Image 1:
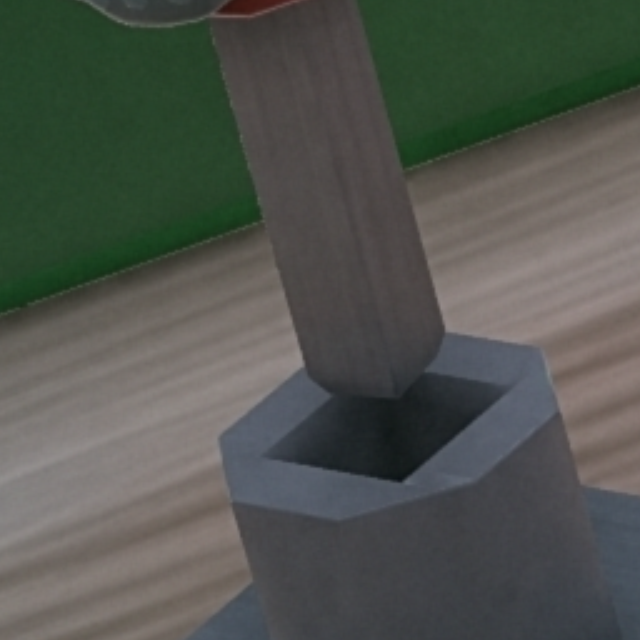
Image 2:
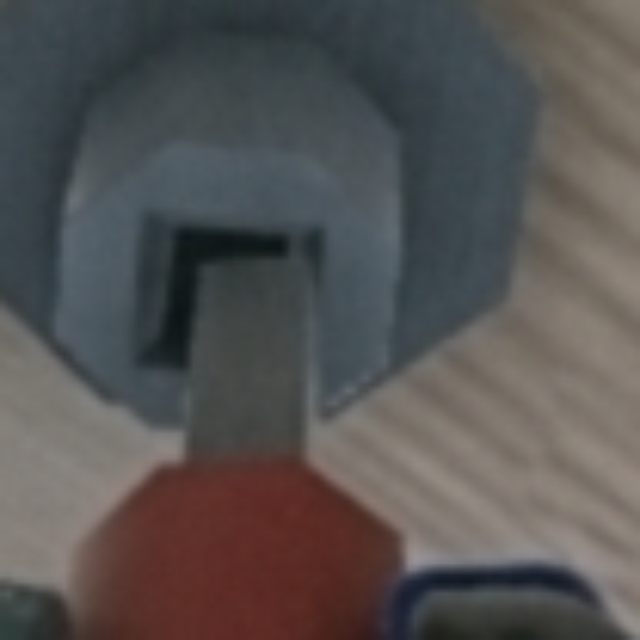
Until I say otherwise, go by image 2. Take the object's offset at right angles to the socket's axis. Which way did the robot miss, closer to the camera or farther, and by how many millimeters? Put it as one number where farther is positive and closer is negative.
-2 mm

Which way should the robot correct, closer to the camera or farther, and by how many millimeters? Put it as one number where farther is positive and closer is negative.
+2 mm

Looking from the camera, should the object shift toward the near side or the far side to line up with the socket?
Far side

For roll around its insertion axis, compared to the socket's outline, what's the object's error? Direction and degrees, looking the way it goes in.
Counterclockwise 9°

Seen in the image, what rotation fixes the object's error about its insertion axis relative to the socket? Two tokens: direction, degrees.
clockwise 9

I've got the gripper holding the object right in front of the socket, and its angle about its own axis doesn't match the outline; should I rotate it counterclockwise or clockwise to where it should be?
Rotate it 9° clockwise.

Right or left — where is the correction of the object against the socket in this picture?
Left

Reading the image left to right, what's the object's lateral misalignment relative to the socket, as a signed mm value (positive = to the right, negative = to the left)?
+2 mm
